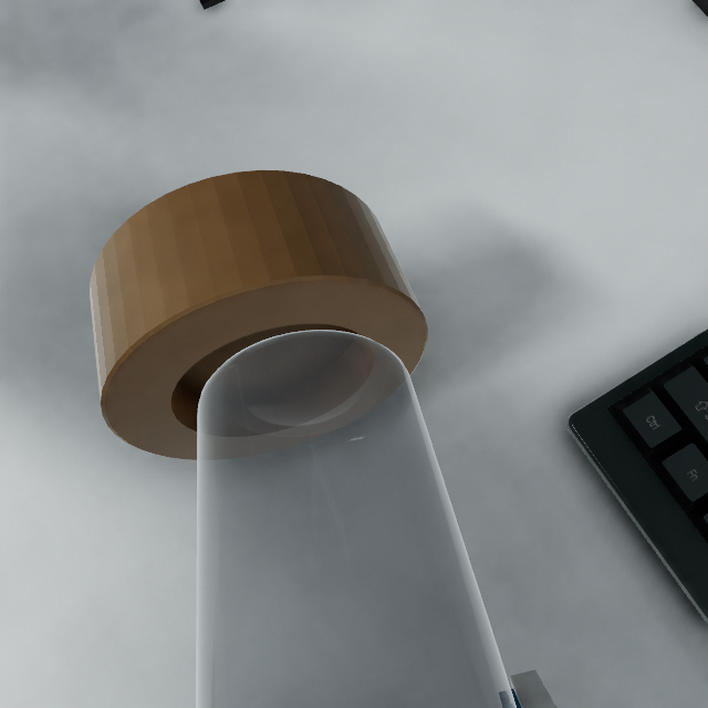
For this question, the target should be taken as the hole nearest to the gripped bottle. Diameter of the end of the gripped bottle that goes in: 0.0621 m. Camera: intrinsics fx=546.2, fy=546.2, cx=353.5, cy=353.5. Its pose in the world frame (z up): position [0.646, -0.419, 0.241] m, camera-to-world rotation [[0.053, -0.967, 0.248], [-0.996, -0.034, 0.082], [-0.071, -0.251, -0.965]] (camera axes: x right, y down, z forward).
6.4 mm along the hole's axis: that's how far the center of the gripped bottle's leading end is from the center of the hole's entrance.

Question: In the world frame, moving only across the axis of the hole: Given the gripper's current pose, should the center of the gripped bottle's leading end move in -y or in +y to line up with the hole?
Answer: +y
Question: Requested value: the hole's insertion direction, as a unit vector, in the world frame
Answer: [0.89, 0.38, -0.25]
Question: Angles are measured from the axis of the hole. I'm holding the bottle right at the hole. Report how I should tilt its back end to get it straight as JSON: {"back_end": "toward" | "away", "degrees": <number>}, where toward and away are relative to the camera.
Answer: {"back_end": "away", "degrees": 9}
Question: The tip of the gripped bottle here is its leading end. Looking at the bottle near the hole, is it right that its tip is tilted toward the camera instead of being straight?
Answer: No
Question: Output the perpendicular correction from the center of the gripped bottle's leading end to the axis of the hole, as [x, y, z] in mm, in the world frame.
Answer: [-3.7, 7.0, -2.6]
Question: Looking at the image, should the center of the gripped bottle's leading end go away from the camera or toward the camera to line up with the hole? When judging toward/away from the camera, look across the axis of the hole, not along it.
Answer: away
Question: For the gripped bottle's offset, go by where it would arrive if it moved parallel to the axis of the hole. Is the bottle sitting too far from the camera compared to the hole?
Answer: No
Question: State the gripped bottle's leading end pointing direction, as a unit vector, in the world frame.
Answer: [0.88, 0.26, -0.40]
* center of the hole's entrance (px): [277, 387]
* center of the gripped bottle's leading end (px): [305, 392]
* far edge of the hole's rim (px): [291, 427]
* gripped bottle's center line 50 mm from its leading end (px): [332, 559]
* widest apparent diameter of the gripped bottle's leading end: 196 px
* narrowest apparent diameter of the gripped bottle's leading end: 115 px
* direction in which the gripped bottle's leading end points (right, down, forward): [-0.18, -0.76, 0.63]
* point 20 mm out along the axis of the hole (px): [294, 445]
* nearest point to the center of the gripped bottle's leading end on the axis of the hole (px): [283, 405]
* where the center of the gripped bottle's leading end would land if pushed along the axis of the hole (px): [300, 374]
